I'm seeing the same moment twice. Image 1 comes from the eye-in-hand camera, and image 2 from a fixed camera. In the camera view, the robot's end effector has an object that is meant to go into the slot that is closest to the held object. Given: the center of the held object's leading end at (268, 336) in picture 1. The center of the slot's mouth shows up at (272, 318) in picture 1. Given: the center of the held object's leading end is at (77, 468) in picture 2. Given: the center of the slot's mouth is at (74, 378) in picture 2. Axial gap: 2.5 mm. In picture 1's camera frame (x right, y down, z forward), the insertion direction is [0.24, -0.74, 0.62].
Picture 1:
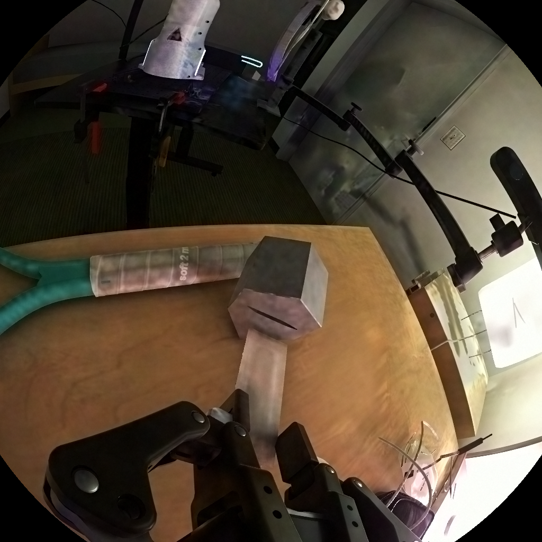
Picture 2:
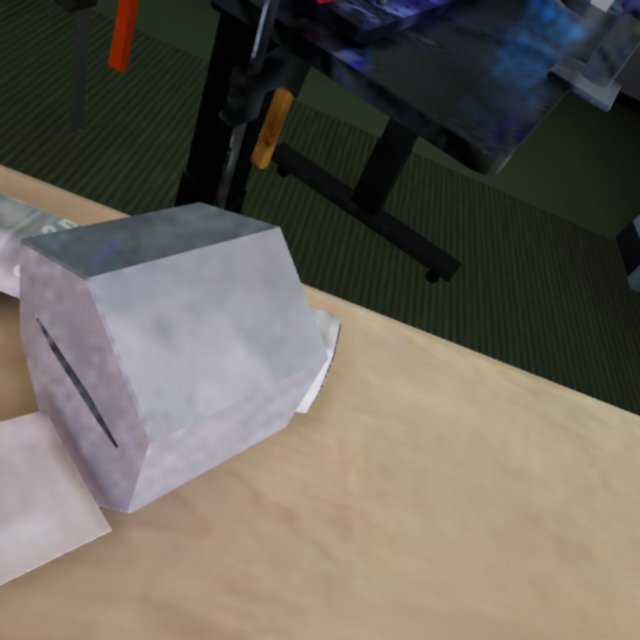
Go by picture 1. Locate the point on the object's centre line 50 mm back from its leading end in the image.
(258, 396)
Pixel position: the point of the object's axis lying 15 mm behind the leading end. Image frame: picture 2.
(15, 491)
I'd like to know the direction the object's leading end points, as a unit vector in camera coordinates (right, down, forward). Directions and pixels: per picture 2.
[0.60, -0.15, 0.78]
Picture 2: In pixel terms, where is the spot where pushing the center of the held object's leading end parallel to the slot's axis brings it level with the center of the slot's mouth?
(87, 463)
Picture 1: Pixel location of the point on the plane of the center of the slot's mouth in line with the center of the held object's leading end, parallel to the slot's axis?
(269, 333)
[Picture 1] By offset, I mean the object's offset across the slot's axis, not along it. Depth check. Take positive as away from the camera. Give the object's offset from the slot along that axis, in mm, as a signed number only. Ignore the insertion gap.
+26.2
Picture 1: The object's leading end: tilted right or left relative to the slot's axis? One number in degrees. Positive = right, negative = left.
-5
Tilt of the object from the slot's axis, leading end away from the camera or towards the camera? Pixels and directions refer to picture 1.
away
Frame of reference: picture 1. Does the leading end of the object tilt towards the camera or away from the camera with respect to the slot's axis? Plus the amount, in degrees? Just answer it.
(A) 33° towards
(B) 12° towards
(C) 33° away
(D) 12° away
D
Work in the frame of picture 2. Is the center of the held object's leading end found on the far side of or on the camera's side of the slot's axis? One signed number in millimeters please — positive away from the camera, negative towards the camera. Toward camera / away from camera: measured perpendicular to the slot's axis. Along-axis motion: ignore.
17.2
